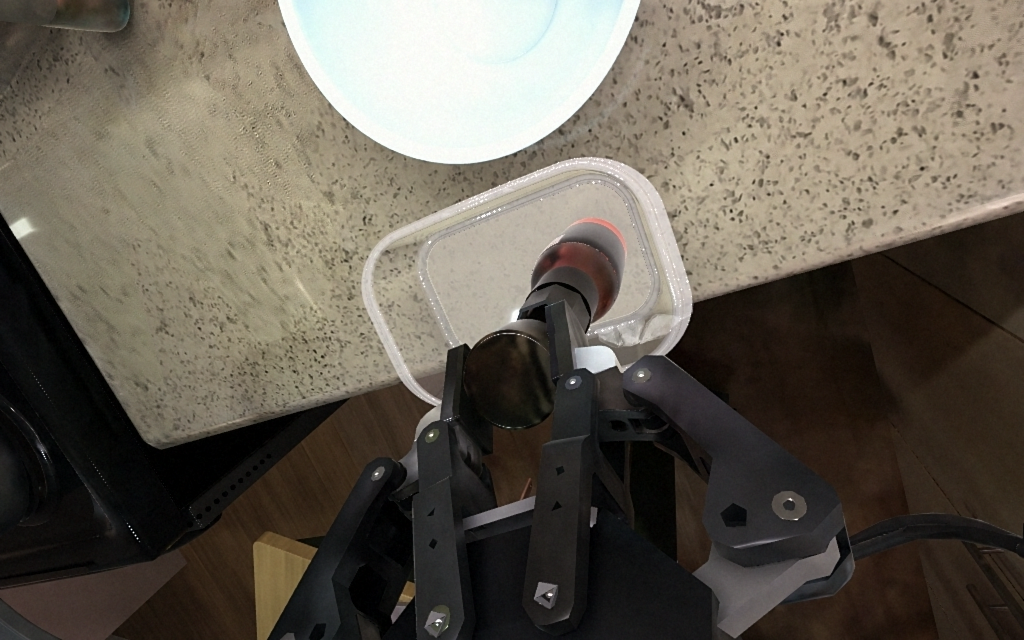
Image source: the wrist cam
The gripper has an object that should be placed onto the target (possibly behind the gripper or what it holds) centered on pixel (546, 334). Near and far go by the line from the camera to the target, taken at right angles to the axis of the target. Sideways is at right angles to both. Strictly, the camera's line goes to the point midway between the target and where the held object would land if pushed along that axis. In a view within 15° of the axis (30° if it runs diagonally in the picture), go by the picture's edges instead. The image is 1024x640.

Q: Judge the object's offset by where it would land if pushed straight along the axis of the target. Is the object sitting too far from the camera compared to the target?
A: Yes
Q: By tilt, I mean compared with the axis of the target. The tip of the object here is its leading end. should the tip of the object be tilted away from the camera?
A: no
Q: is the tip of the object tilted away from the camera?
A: yes
